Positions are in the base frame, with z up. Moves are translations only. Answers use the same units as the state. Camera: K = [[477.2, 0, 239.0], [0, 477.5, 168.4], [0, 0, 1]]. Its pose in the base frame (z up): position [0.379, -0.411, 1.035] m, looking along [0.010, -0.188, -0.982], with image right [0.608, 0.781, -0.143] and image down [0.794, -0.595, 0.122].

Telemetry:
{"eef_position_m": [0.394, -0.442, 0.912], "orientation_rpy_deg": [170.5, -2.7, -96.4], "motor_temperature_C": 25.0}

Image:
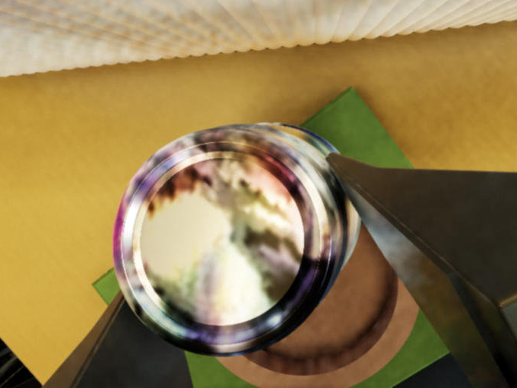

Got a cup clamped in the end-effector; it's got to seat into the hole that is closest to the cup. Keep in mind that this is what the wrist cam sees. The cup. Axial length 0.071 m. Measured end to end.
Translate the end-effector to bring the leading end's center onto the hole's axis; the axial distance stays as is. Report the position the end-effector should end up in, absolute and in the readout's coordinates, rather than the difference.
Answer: [0.425, -0.451, 0.912]

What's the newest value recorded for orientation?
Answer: [170.5, -2.7, -96.4]
